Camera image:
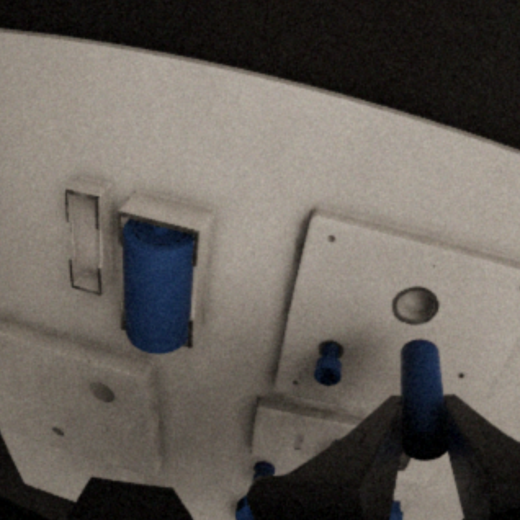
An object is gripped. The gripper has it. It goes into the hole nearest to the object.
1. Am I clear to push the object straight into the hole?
Yes. It's lined up and straight, so push it straight in.
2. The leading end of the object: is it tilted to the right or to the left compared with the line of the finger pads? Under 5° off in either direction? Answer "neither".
neither
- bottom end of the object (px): [419, 353]
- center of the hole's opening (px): [415, 306]
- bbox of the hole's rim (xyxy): [396, 291, 433, 320]
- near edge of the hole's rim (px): [414, 291]
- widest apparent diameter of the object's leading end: 39 px
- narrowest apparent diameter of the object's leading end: 29 px
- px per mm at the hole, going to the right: 2.2
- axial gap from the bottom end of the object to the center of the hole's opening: 32 mm
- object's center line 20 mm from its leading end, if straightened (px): [422, 388]
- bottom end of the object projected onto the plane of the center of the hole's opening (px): [415, 305]
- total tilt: 2°
